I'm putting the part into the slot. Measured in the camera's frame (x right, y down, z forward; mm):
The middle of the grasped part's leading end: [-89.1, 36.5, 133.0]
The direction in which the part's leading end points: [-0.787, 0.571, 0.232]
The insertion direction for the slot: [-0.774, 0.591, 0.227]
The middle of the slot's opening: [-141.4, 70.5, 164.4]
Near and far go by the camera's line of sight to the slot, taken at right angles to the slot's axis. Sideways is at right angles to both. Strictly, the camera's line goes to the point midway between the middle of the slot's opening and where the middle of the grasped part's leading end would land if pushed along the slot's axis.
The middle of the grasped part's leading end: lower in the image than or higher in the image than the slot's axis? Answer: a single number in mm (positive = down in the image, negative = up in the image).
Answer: 0.8
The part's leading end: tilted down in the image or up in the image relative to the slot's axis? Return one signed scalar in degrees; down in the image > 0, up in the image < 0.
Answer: -1.2
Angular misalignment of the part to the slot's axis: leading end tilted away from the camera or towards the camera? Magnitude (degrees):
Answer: 0.6° away
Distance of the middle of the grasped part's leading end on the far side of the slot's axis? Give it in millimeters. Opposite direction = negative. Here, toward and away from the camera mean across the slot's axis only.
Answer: -17.1
